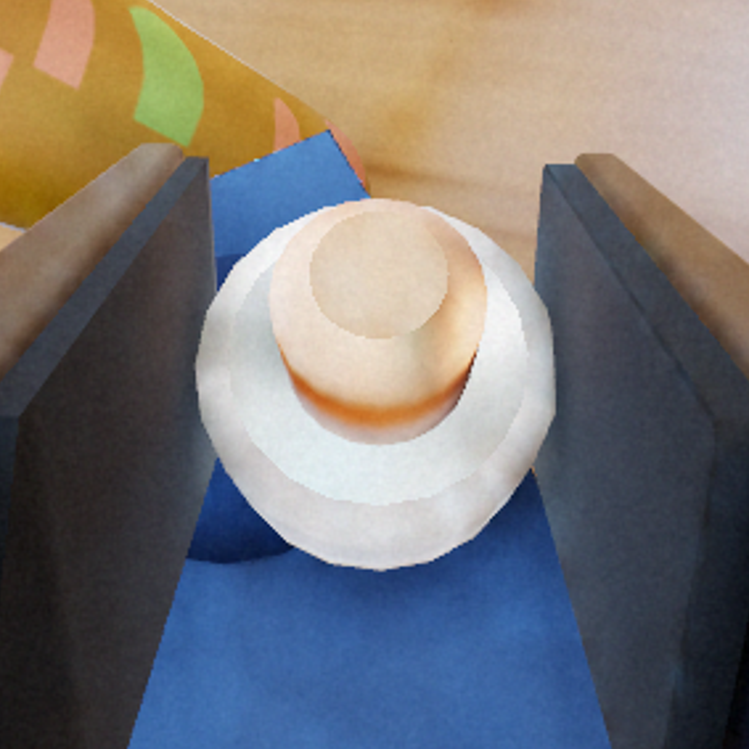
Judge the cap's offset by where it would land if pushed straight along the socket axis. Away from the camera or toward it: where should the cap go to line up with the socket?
Away from it
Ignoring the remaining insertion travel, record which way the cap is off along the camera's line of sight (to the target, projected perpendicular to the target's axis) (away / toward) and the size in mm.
Toward, 8.3 mm
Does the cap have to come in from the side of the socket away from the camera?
No
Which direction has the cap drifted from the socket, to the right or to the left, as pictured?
It has drifted to the right.
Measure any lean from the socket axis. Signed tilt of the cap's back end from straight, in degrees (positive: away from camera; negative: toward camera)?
-2°
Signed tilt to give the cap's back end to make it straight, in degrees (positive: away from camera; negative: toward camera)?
+2°
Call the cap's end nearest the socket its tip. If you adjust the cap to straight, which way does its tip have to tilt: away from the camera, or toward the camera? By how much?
Toward the camera, 2 degrees
